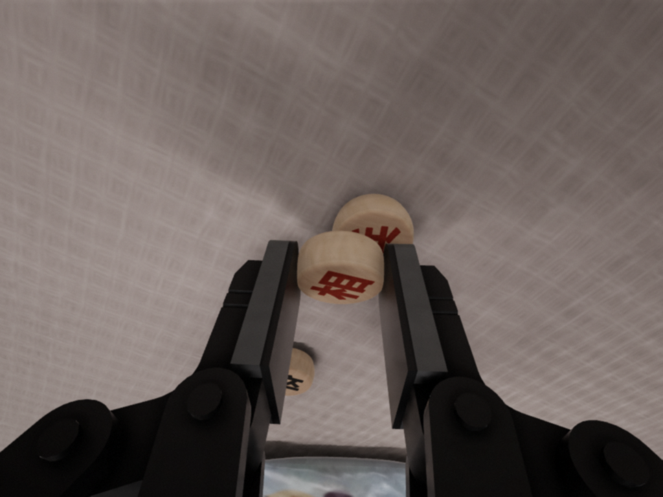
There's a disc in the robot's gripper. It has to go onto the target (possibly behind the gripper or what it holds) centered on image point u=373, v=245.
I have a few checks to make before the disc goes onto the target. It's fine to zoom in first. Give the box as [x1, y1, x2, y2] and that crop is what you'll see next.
[230, 130, 460, 360]
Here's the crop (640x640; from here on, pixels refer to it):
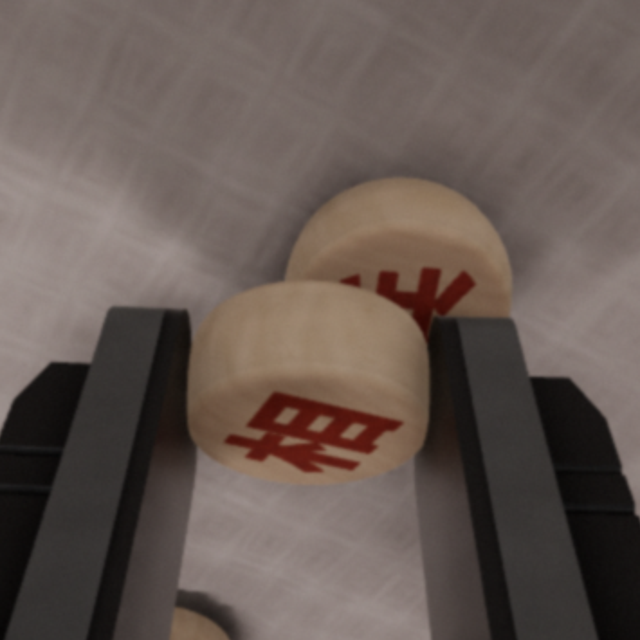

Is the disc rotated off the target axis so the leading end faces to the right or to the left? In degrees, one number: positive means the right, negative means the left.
2.2

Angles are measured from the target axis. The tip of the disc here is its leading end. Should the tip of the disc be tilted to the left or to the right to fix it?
The tip should be tilted to the left.

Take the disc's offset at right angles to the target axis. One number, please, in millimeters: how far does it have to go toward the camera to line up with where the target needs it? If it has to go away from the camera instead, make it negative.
-1 mm

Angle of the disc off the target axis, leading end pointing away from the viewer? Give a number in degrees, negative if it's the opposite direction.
-18.1

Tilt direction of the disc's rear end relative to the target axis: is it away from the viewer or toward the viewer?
away

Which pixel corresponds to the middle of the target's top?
[400, 320]

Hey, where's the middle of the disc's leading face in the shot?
[309, 343]

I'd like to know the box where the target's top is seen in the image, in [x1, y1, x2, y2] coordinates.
[291, 227, 512, 402]

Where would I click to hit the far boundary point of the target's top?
[402, 402]

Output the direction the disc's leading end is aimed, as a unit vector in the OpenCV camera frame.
[0.04, -0.83, 0.56]

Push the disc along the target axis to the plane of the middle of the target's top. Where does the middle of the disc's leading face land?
[309, 315]

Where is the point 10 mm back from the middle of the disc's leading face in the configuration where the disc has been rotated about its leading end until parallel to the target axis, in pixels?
[309, 410]
